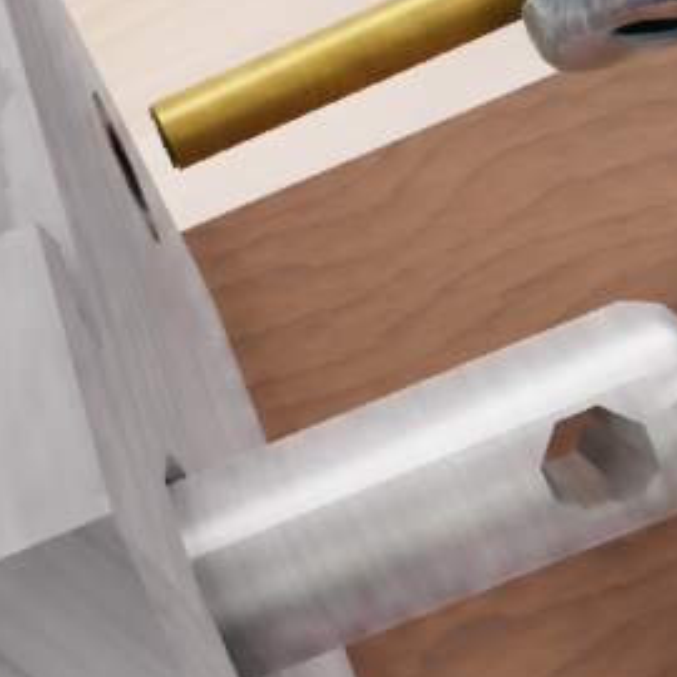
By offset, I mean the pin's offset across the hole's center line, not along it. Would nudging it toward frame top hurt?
Yes
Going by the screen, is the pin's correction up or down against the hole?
The correction is down on the screen.
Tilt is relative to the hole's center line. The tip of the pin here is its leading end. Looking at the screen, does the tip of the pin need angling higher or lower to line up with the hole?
Higher
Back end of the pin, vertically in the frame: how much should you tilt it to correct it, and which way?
2°, down
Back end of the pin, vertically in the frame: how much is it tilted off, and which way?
2°, up
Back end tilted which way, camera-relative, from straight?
Away from the camera.
